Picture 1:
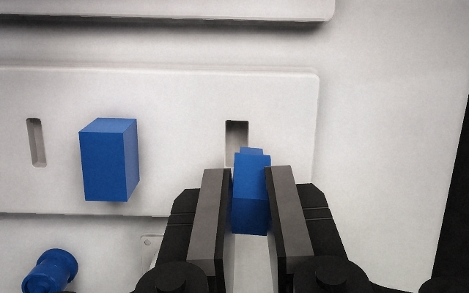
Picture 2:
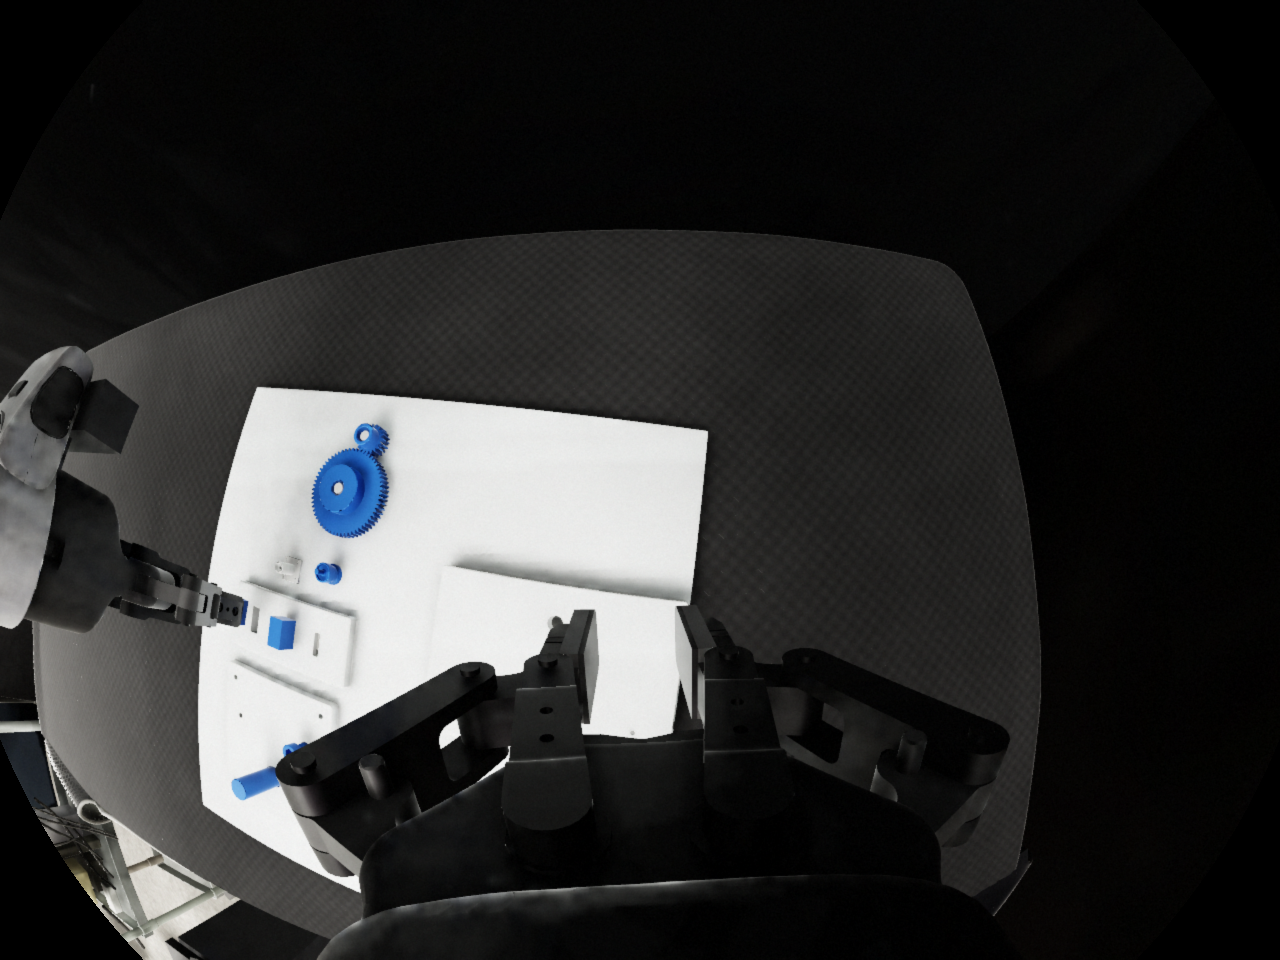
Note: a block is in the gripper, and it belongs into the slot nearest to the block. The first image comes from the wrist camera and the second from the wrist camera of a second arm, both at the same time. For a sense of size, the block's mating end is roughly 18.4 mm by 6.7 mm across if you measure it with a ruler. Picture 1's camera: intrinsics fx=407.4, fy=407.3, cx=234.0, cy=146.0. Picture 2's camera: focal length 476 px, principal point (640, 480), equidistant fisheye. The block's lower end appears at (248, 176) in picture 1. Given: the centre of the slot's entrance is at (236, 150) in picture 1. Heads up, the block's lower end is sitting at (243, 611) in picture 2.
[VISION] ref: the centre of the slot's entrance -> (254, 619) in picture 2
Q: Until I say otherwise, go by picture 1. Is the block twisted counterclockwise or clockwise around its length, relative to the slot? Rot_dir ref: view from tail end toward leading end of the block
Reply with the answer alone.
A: Clockwise

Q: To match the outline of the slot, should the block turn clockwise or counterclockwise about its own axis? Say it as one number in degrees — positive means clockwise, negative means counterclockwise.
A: -4

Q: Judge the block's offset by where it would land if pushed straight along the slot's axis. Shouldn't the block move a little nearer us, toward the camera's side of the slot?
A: Yes

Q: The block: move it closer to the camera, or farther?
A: Closer

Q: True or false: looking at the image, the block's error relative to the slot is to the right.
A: True

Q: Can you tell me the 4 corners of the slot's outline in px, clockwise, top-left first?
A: (224, 121), (248, 121), (247, 177), (225, 177)

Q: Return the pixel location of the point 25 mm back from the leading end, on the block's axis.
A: (249, 215)

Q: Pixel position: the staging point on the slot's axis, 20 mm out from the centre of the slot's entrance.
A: (236, 173)

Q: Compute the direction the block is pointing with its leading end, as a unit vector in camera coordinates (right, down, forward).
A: [0.02, -0.31, 0.95]

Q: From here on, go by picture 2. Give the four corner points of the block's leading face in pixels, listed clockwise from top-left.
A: (243, 598), (248, 601), (244, 625), (239, 622)

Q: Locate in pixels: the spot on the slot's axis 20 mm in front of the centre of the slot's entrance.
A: (237, 619)

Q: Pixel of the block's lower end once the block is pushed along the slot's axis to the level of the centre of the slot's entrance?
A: (252, 612)

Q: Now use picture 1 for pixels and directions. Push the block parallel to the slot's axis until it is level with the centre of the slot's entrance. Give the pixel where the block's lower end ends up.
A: (247, 164)

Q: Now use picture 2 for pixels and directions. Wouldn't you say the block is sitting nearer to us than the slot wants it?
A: No

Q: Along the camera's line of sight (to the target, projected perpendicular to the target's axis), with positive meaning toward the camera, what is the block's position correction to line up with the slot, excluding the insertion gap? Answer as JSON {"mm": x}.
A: {"mm": 3}
